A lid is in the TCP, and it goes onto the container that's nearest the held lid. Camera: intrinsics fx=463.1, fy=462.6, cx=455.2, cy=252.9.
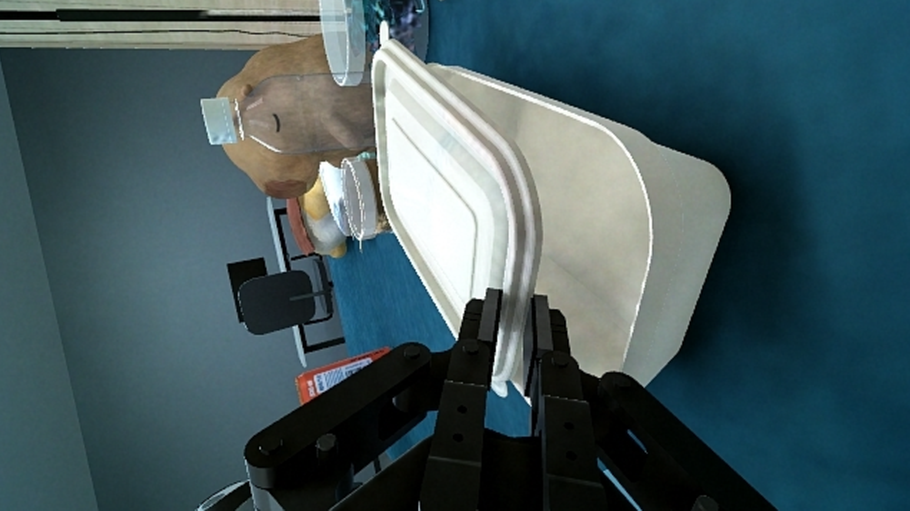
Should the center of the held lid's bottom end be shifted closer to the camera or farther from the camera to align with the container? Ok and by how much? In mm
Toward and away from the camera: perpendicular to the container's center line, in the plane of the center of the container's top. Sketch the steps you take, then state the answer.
Leading end at (438, 197), container at (486, 230)
Gap along the axis ≈ 5.8 mm
Pushed straight on, it lands at (448, 195)
Its miss has a component of 31.5 px farther from the camera
Scale that way ≈ 0.81 px/mm
Offset = 31.5 / 0.81 = 38.9 mm
=> Closer, 38.9 mm
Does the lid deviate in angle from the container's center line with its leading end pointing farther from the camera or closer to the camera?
Closer
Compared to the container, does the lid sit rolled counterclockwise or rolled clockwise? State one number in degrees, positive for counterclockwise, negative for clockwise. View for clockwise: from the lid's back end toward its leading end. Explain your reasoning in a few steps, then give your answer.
Across its leading end, its midline runs from (436, 286) to (442, 68)
Matched to the container, that would run from (443, 298) to (432, 61)
So it's rolled about 10° clockwise
=> -10
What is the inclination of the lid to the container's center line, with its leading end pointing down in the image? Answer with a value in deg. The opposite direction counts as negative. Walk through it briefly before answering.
Leading end at (438, 197)
10 mm back along its center line: (421, 200)
If it were straight, that would be at (421, 199)
The difference has a component of 0.8 px down in the image
At about 1.88 px/mm, that's 0.8 / 1.88 = 0.4 mm
Its back end leans asin(0.4 / 10) = 2° that way, so its leading end points up in the image
=> -2
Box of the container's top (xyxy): [415, 63, 651, 443]
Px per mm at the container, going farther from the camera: 1.0
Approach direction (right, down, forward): [0.90, -0.19, 0.38]
